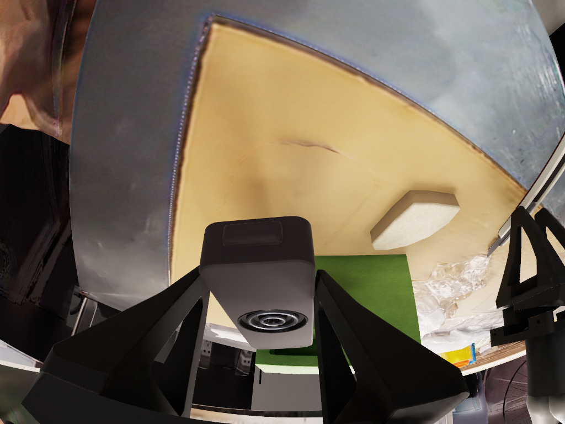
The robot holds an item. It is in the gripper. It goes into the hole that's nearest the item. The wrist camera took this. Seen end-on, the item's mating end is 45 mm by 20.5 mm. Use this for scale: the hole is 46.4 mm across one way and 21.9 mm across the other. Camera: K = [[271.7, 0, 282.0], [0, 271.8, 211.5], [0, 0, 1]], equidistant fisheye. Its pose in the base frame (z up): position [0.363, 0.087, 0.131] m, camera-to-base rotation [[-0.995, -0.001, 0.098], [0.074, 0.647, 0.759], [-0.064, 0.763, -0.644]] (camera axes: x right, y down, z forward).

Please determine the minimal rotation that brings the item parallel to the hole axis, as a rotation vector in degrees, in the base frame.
[-1, 0, -1]
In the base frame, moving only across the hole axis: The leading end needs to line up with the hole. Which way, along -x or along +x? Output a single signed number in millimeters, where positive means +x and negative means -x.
-14
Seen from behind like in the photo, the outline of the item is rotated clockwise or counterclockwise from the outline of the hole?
counterclockwise
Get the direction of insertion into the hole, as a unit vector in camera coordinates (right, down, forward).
[0.07, 0.65, 0.76]
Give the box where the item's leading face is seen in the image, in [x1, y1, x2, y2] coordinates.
[257, 322, 308, 349]
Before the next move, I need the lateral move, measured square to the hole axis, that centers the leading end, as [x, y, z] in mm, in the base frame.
[-13.7, 0.0, 3.0]
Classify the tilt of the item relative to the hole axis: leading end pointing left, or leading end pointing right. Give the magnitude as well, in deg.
1 degree right
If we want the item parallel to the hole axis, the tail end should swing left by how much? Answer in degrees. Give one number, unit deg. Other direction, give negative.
-1
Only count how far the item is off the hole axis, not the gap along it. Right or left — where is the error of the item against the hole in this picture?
Left
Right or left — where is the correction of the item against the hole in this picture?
Right
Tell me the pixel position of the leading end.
(282, 336)
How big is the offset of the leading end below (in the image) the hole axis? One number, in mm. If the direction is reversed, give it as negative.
-4
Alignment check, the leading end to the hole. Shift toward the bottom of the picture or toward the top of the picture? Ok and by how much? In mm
4 mm down
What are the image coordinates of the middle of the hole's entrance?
(300, 342)
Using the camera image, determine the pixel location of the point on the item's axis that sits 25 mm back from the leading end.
(279, 327)
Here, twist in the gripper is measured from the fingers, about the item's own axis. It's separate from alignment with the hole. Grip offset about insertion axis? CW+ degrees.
-3°
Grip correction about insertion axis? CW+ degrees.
+3°
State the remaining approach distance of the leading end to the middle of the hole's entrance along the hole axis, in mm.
Can't tell exactly when looking along the axis: roughly 0 to 11 mm. A side view would help.
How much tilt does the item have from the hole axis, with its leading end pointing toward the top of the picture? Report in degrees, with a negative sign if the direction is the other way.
-1
